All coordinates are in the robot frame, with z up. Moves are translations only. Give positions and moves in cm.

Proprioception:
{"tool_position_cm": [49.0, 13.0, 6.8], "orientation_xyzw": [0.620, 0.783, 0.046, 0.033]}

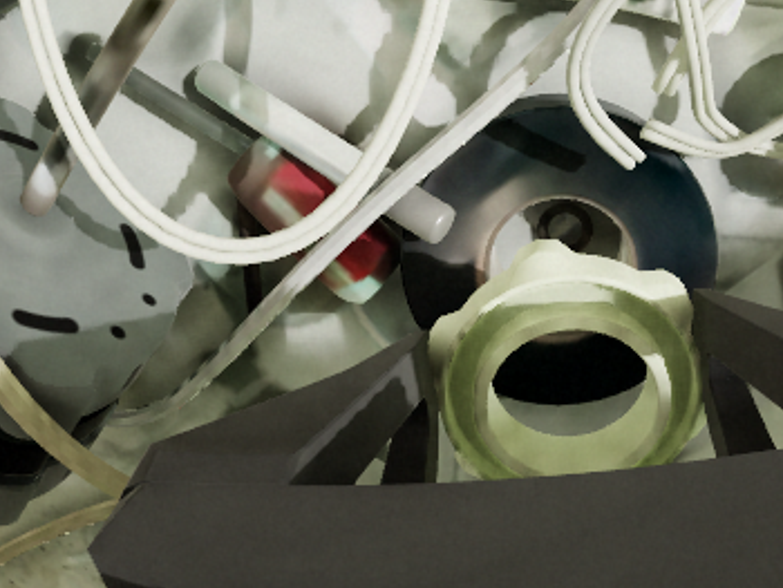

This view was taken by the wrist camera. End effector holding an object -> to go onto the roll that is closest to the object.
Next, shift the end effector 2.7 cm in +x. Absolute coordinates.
[51.7, 13.0, 6.8]
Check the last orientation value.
[0.620, 0.783, 0.046, 0.033]
